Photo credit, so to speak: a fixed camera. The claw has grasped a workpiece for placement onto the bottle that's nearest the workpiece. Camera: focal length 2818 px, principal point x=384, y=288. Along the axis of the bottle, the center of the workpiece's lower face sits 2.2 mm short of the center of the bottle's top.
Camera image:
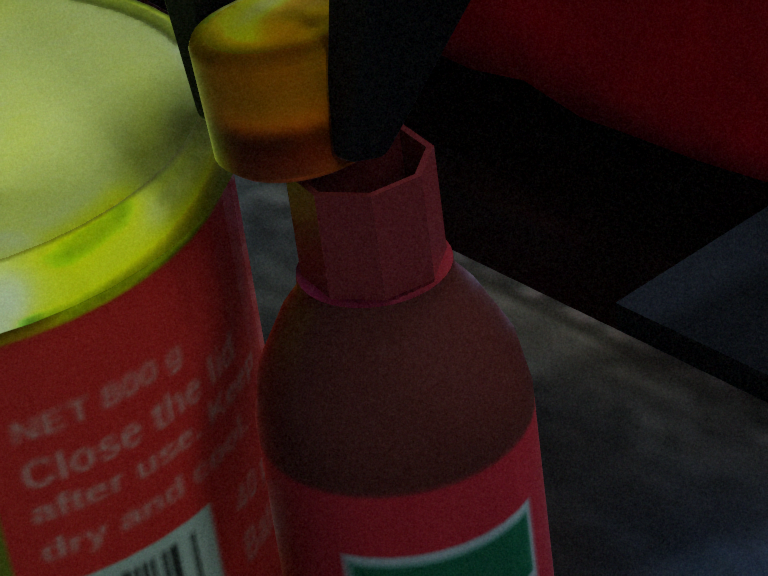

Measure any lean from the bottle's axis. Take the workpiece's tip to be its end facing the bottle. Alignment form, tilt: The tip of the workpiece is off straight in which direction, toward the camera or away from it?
The tip is off straight by 4° toward the camera.

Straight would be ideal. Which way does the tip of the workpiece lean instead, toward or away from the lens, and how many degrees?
Toward the lens, 4°

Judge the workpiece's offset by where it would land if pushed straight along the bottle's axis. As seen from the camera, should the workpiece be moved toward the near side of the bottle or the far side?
near

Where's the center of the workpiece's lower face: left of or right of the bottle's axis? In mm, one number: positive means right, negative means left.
-10.2

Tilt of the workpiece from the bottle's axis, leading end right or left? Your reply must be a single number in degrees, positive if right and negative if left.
4

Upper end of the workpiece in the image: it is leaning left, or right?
left
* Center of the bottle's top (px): x=359, y=159
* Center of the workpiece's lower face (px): x=303, y=145
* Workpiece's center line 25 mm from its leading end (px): x=276, y=27
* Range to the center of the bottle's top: 53.6 cm
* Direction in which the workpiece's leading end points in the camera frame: [0.19, 0.86, 0.48]
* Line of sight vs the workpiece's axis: 64°
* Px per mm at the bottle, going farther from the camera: 2.6
